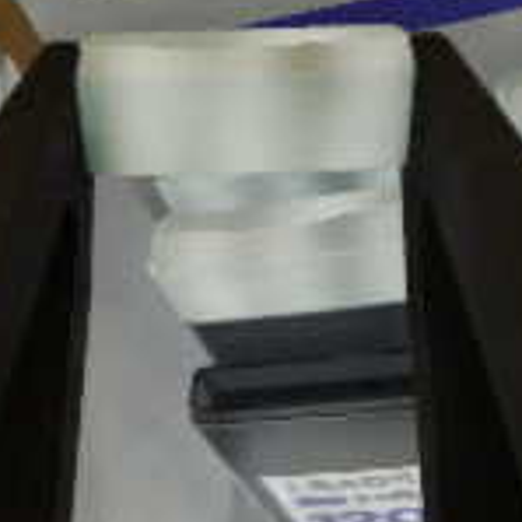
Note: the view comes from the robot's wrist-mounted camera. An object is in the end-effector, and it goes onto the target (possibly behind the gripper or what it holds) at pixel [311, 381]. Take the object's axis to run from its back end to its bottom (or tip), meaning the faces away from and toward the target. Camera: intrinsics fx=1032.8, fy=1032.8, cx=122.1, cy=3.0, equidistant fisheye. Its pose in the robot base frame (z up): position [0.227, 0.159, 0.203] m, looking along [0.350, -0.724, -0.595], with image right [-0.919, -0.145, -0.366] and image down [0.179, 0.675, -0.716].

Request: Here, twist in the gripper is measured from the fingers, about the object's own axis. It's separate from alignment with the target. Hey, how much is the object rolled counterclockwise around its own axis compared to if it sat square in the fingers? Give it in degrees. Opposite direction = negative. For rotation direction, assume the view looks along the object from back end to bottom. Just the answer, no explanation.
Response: 0
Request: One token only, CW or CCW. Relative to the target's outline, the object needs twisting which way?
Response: CW
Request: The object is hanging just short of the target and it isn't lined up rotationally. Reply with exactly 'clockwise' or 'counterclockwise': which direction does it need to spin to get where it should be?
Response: clockwise
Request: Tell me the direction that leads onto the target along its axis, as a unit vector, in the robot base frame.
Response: [0.00, 0.00, -1.00]
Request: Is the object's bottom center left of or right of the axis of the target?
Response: Right
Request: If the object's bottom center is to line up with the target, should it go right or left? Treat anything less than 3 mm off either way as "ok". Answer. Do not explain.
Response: Left
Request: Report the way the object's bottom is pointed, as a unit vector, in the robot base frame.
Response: [0.24, 0.21, -0.95]
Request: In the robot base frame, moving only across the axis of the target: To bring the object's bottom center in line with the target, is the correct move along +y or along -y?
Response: +y
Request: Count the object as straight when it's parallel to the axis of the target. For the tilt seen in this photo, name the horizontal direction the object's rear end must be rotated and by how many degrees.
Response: Left, 18°
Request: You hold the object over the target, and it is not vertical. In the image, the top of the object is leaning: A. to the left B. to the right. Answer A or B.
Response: B
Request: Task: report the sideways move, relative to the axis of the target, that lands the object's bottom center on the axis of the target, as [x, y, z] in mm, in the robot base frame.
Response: [0.8, 9.4, 0.0]
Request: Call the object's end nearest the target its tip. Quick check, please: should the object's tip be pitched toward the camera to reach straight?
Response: No
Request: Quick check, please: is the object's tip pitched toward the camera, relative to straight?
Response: Yes
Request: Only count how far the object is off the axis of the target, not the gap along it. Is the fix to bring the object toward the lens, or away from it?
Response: Toward the lens, 8.3 mm.
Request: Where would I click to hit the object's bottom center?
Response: (246, 149)
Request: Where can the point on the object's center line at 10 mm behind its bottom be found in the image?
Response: (243, 66)
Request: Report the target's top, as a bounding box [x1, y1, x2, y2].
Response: [188, 344, 439, 413]
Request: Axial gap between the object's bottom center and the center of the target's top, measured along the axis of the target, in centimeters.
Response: 3.26 cm
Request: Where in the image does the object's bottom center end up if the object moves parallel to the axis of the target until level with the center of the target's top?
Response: (320, 313)
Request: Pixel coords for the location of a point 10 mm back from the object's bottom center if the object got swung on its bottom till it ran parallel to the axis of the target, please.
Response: (215, 82)
